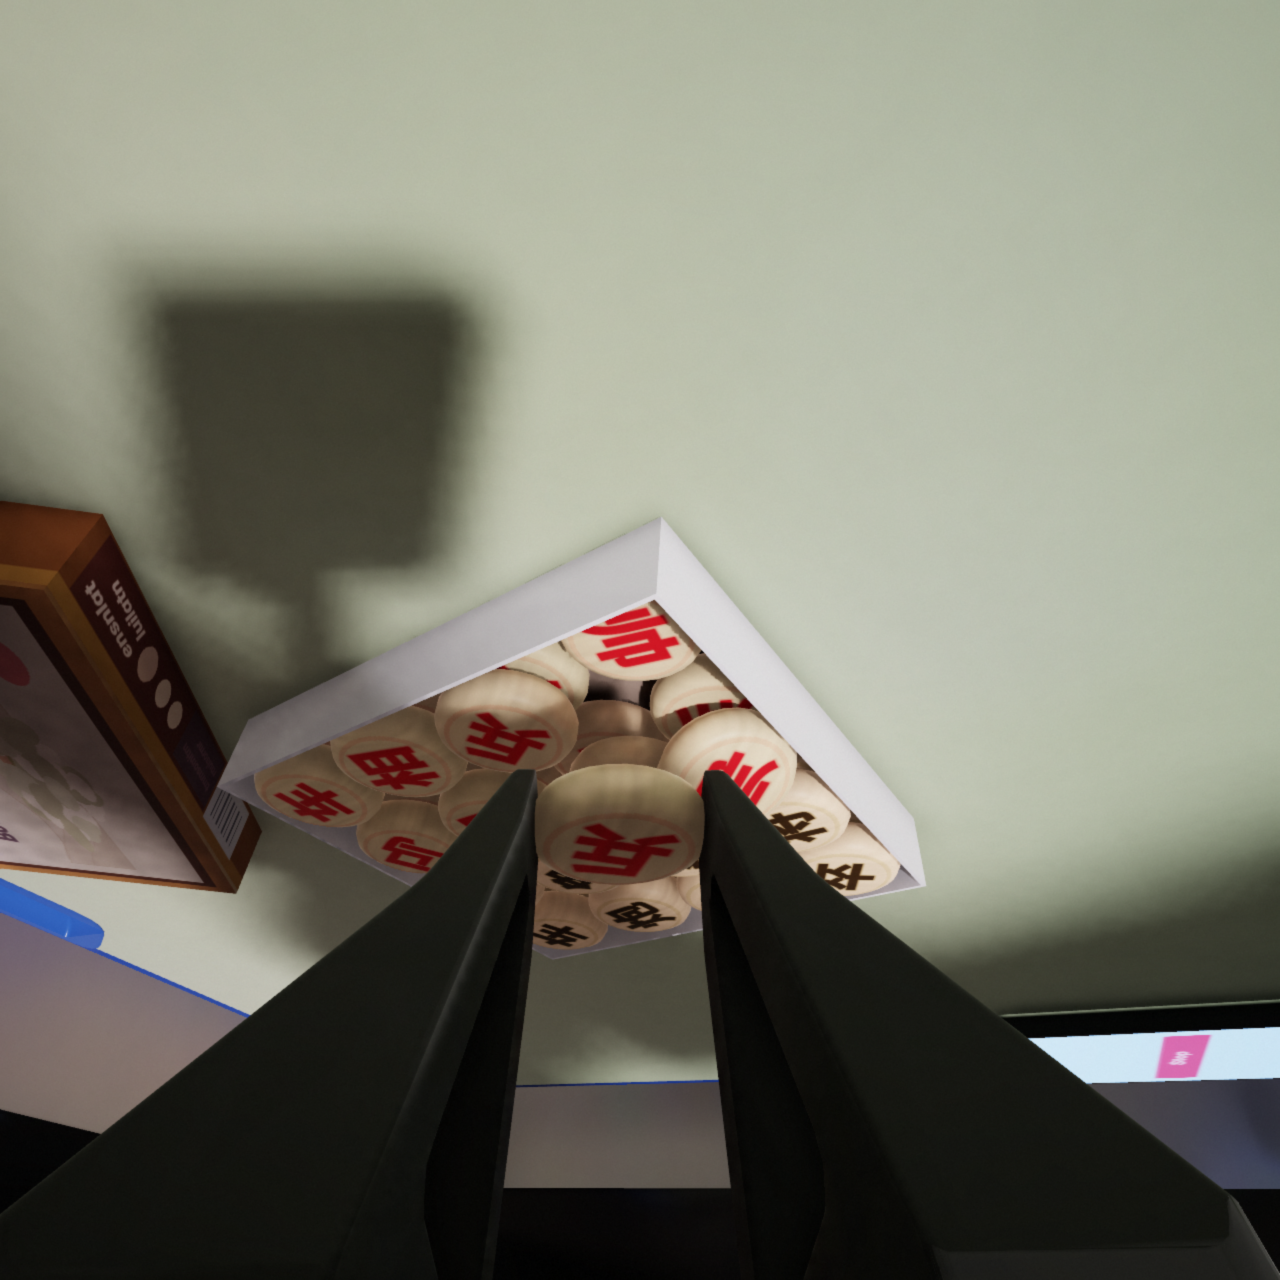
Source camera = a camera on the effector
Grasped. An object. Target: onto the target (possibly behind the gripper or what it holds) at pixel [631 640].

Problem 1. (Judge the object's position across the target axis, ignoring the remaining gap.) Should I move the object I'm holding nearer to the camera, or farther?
I should move it nearer.
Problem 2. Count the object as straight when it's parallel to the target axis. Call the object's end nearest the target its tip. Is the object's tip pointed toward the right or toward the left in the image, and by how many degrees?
Toward the left, 4°
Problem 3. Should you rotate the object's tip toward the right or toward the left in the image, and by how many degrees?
Toward the right, 4°
